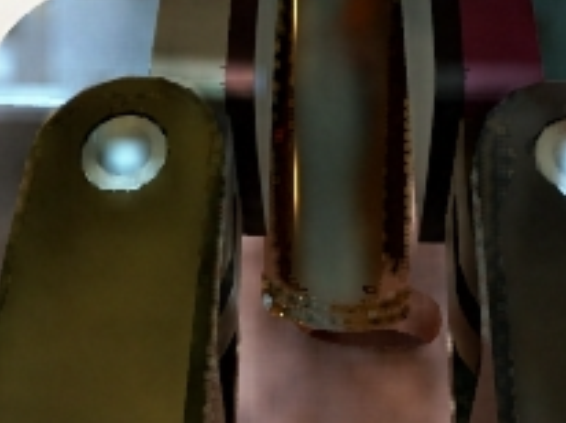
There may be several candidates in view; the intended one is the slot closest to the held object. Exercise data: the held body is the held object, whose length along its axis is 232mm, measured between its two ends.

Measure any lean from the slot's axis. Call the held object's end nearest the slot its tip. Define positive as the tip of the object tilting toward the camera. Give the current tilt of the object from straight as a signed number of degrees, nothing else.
11

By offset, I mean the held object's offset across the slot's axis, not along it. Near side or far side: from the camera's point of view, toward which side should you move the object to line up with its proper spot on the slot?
Far side

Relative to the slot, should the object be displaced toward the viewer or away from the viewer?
Away from the viewer

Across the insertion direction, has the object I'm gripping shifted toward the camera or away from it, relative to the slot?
It has shifted toward the camera.

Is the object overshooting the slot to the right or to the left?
left
